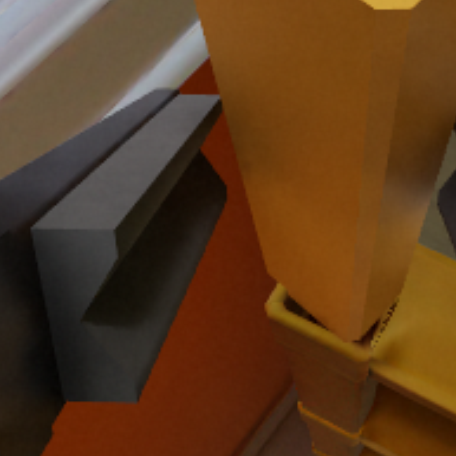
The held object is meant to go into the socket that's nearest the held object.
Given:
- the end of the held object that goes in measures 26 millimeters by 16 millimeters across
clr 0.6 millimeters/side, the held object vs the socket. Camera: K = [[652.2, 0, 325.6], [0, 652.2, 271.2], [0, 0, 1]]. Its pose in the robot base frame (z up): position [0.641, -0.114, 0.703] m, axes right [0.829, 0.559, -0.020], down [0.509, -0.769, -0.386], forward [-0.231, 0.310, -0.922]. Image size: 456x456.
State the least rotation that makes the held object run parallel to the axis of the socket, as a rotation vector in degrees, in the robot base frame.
[-2, -2, 0]
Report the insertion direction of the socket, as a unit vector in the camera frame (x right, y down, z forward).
[0.02, 0.39, 0.92]
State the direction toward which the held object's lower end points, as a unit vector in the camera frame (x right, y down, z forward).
[0.01, 0.35, 0.94]
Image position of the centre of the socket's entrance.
(332, 302)
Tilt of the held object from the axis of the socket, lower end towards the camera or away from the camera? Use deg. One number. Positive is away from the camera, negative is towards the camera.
2.5
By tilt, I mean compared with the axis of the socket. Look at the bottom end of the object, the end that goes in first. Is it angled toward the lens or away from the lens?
away
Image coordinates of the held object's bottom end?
(333, 299)
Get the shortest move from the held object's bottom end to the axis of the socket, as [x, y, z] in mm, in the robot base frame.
[-0.6, 0.0, 0.0]
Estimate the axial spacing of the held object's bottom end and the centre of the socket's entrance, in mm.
4.0 mm
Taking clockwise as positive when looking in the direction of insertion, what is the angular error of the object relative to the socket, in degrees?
13.2°
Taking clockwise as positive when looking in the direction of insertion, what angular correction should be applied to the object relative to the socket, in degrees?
-13.2°
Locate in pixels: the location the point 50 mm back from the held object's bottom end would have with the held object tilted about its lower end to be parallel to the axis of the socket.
(331, 224)
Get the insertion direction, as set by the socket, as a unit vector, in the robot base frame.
[0.00, 0.00, -1.00]
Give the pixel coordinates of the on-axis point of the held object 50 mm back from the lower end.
(333, 232)
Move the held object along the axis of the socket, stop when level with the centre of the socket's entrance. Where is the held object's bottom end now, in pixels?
(333, 303)
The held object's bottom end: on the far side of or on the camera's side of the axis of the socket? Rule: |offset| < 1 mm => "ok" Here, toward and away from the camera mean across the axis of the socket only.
ok
